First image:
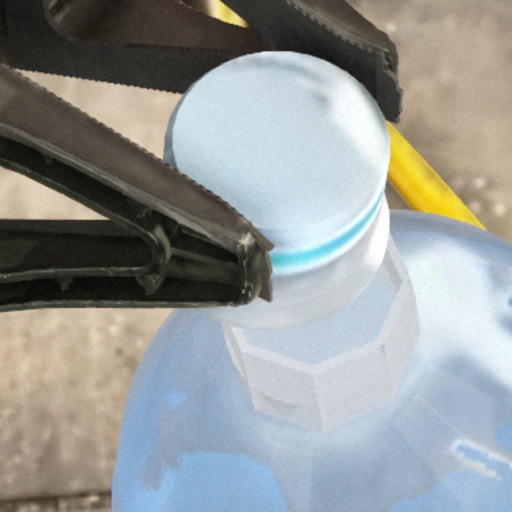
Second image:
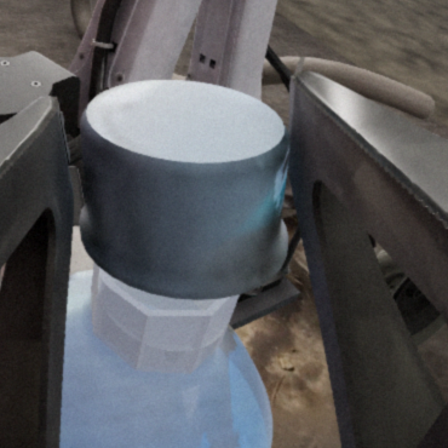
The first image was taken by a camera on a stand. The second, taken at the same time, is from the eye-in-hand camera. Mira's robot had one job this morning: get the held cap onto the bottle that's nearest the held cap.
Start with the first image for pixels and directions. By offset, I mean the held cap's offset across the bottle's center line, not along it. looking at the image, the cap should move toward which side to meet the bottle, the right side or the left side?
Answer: the right side
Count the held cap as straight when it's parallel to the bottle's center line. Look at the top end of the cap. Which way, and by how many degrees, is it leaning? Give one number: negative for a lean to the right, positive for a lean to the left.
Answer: -9°
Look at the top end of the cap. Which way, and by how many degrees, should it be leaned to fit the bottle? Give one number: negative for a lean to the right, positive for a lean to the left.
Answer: +9°
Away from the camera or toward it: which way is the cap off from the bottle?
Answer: away
